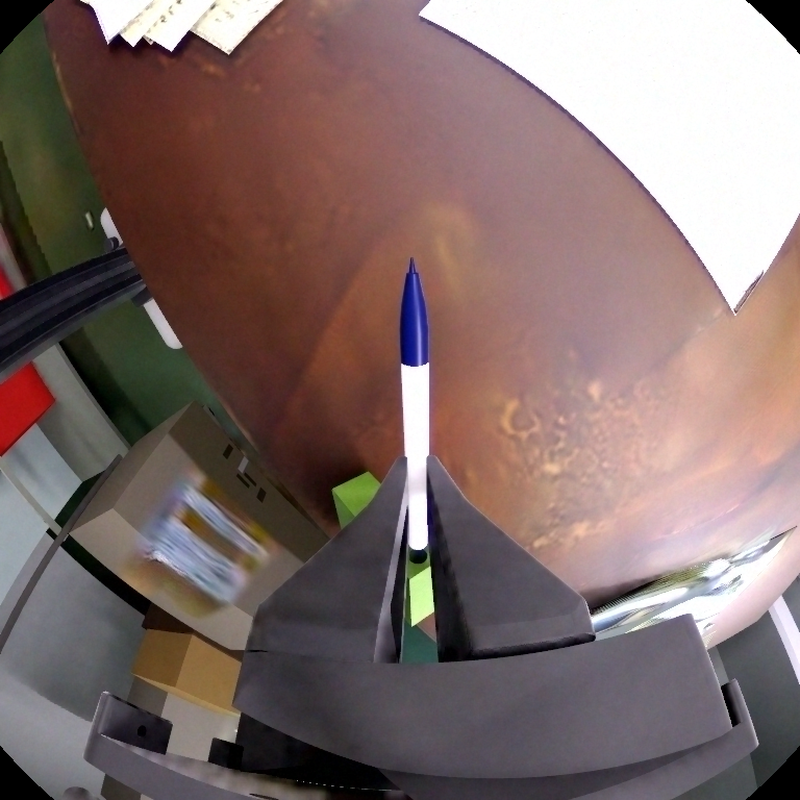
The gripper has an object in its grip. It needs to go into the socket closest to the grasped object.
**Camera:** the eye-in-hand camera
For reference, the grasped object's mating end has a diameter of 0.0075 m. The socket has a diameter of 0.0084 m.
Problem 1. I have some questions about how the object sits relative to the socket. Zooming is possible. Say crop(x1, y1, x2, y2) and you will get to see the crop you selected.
crop(360, 480, 470, 590)
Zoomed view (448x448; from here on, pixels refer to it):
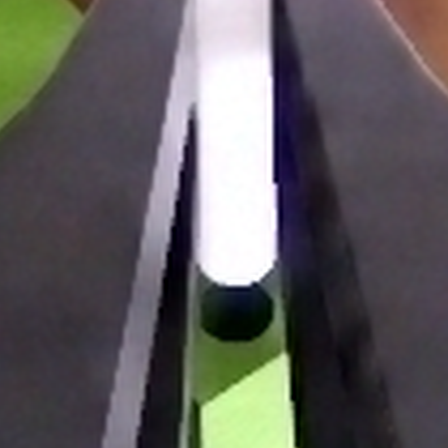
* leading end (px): (235, 254)
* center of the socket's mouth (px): (235, 310)
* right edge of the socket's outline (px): (275, 310)
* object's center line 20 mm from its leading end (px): (234, 122)

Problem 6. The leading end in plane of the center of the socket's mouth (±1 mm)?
no
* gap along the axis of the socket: 15.0 mm
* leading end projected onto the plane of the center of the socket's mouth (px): (236, 334)

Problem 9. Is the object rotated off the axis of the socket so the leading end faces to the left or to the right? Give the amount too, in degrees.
0 degrees

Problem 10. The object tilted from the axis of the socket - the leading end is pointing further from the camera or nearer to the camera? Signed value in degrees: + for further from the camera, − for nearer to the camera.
-1

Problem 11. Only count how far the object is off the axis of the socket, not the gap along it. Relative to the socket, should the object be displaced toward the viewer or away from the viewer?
Away from the viewer
